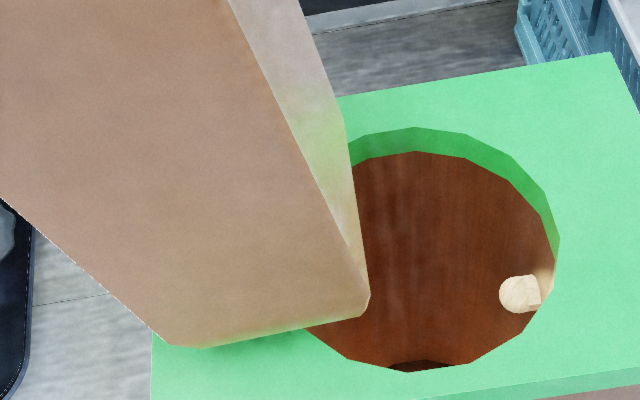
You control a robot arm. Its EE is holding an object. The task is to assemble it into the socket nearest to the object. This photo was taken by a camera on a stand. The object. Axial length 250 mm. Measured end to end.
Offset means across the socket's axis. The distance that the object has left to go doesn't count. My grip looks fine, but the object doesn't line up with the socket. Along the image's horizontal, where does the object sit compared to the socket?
To the left of it.
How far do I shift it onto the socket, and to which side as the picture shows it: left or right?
30.7 mm to the right
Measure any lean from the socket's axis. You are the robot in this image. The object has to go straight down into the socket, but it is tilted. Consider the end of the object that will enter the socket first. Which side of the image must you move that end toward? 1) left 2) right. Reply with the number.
1
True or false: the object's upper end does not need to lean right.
false
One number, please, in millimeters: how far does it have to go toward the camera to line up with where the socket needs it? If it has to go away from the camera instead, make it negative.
-4.1 mm
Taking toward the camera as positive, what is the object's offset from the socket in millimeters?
4.1 mm
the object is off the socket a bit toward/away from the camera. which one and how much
toward, 4.1 mm
